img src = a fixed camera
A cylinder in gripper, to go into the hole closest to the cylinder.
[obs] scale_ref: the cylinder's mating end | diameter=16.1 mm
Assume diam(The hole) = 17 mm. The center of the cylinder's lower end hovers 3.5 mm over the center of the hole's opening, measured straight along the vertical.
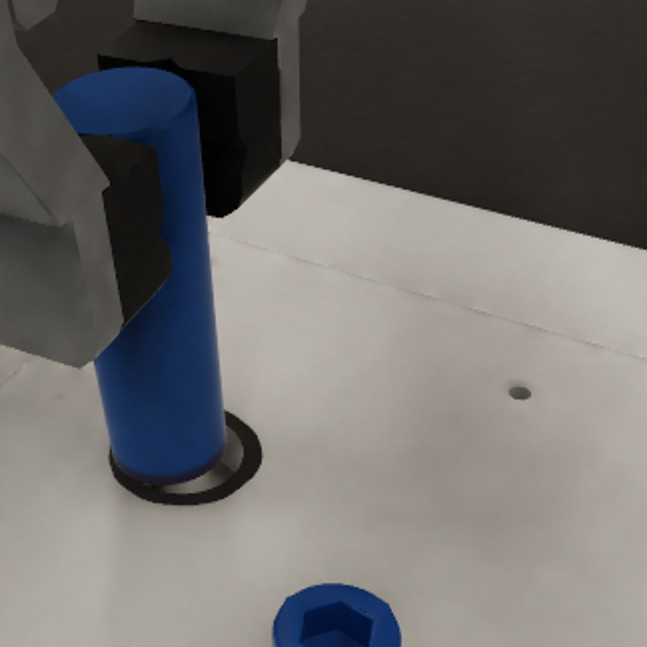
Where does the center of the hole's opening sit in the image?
(183, 452)
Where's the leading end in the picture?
(169, 446)
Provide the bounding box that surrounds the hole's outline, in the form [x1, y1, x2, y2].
[124, 413, 242, 493]
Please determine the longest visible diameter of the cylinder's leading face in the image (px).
115 px
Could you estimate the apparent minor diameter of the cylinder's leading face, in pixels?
79 px
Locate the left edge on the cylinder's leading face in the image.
(112, 450)
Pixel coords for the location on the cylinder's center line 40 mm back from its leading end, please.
(134, 187)
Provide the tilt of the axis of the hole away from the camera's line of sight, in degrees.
48°
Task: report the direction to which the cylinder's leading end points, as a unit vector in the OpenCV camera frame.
[0.08, 0.67, 0.73]
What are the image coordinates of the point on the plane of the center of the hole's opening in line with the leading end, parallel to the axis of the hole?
(170, 464)
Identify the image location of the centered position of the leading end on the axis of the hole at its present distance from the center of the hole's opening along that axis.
(183, 434)
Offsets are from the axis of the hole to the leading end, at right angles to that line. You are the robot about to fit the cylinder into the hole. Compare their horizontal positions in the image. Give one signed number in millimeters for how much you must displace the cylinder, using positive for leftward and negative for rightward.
-2.0 mm
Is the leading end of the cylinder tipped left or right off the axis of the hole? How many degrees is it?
Right, 4°
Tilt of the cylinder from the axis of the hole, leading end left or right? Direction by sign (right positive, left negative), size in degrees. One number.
4
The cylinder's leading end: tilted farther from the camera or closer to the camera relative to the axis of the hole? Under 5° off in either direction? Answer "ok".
ok
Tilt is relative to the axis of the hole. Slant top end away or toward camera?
away
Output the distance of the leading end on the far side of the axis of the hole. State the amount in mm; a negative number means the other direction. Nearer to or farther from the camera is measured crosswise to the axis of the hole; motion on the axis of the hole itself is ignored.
-2.4
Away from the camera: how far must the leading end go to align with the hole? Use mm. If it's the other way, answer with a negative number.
2.4
